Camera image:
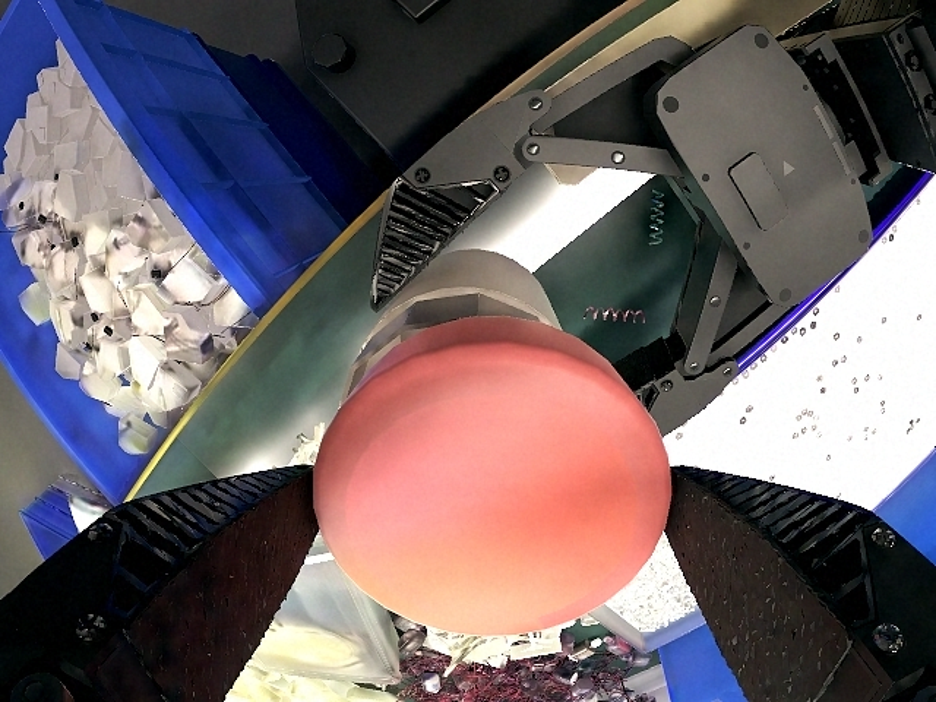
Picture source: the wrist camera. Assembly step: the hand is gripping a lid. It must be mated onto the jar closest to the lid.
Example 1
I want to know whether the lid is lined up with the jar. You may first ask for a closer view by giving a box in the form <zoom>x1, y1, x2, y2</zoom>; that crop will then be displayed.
<zoom>270, 232, 740, 702</zoom>
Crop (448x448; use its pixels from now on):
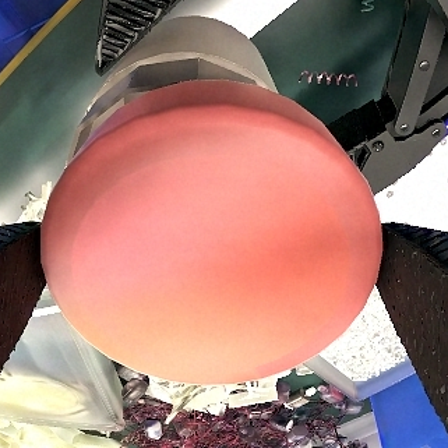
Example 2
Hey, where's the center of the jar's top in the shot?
x=181, y=198
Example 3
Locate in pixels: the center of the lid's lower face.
x=211, y=222
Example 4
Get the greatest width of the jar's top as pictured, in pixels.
241 px
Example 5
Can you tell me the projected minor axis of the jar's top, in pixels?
203 px
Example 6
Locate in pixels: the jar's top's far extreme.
x=177, y=286
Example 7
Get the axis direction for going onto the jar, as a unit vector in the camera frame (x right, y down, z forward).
[0.05, -0.37, 0.93]
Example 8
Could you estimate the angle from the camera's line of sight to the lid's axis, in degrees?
31 degrees
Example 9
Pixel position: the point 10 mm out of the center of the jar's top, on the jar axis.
x=179, y=218
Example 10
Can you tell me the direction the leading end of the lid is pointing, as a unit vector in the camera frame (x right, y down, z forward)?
[0.05, -0.28, 0.96]
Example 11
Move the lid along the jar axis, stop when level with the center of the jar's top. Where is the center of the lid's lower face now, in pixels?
x=211, y=200
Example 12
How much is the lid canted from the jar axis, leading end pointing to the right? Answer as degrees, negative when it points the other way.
0
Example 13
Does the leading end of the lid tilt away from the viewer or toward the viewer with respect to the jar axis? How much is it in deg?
away, 5 degrees
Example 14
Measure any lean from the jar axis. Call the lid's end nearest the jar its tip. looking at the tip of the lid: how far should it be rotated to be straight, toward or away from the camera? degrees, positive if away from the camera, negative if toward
-5°
